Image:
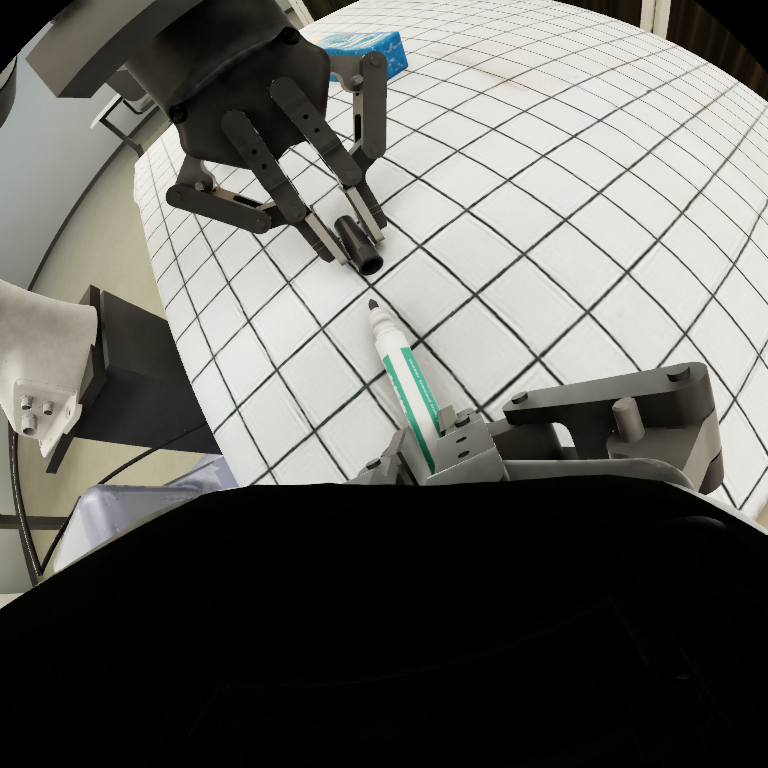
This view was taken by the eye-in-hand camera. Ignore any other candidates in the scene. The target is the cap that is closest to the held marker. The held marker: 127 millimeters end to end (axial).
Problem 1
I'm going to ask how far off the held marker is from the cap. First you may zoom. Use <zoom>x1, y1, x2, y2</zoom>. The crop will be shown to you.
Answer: <zoom>310, 230, 420, 340</zoom>
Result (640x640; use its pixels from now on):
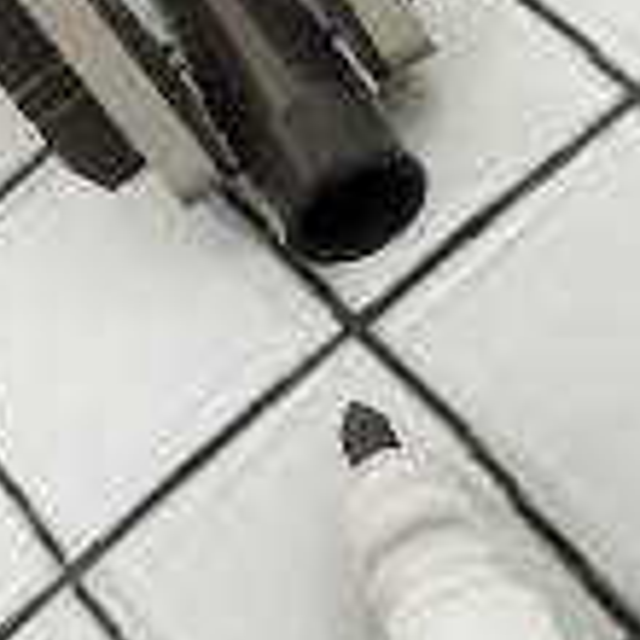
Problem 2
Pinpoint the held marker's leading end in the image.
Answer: (351, 403)
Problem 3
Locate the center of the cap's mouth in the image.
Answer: (358, 210)
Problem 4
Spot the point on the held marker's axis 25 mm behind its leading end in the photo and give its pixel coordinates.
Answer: (456, 626)
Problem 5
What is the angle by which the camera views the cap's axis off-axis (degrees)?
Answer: 52 degrees
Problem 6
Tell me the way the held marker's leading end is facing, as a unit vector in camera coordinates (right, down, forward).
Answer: [-0.37, -0.86, 0.35]
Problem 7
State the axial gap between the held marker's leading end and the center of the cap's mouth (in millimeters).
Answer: 23 mm
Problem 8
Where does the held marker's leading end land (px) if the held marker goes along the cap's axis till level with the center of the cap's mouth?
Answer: (250, 231)
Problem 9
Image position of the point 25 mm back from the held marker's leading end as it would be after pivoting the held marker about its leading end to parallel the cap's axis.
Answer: (476, 617)
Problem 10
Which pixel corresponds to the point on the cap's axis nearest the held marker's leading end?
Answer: (464, 378)
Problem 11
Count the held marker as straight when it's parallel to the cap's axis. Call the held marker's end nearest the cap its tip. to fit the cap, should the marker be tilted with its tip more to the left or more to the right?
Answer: left
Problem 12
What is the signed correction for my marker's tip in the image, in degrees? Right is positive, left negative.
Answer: -4°
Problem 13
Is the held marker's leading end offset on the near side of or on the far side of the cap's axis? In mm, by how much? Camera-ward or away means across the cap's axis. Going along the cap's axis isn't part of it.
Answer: near side, 6 mm
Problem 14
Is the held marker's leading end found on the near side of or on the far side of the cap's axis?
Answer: near side
